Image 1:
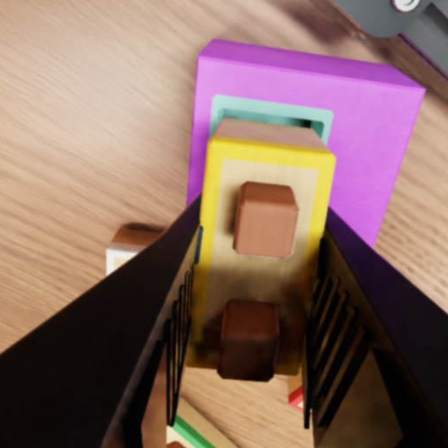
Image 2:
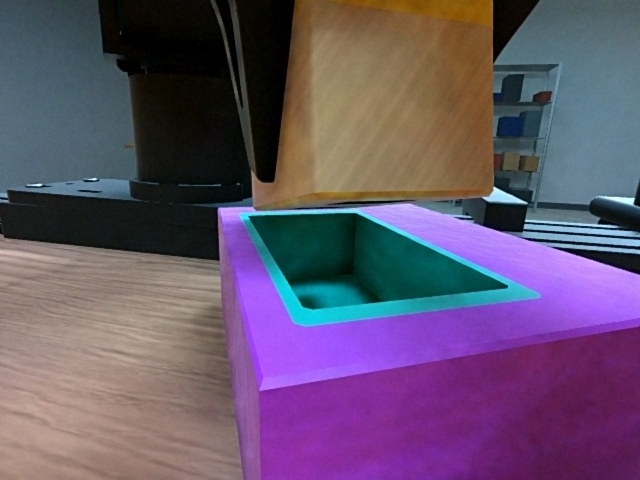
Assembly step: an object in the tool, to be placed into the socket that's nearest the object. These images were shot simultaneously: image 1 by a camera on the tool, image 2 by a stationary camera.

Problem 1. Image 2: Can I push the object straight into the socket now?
Not yet. Swing the object's rear end 4° right and 11° towards the camera, pivoting on its leading end. Then push it straight in.
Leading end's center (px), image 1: (256, 212)
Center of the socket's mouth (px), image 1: (258, 199)
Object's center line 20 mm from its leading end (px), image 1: (256, 243)
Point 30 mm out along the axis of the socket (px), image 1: (256, 261)
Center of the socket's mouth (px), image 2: (340, 240)
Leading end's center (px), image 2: (339, 206)
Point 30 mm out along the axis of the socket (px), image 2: (346, 107)
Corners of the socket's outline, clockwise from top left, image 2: (247, 215), (355, 212), (513, 287), (304, 310)
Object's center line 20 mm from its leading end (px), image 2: (336, 118)
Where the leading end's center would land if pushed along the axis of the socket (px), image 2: (337, 240)
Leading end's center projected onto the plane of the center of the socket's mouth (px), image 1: (257, 197)
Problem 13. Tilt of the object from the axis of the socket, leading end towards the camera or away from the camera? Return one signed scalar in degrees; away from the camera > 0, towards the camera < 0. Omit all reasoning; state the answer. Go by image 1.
12
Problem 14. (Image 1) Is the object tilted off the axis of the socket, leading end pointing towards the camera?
No
